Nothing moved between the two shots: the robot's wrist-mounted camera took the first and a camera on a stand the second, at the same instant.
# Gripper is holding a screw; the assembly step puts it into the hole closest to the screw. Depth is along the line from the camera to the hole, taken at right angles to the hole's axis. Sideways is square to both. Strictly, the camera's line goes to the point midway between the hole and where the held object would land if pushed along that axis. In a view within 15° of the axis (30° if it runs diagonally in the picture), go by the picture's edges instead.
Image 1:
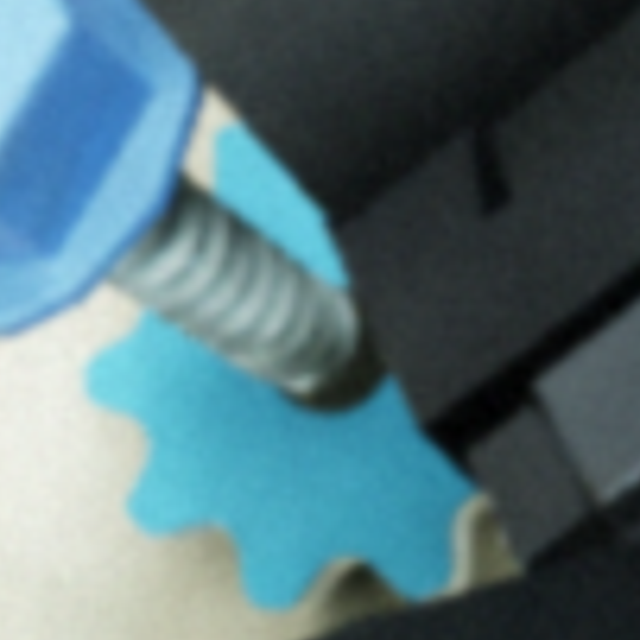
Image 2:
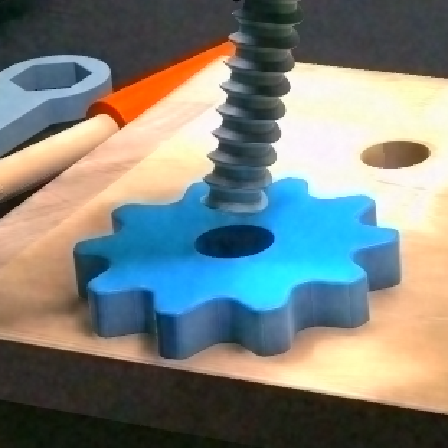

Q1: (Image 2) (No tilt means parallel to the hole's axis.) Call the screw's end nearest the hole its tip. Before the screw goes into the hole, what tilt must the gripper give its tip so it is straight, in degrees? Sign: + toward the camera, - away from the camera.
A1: -4°
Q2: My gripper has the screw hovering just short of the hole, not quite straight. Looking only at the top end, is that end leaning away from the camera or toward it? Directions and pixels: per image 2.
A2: Away from the camera.
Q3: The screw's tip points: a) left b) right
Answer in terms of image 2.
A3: a
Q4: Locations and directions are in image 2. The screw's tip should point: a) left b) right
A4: b
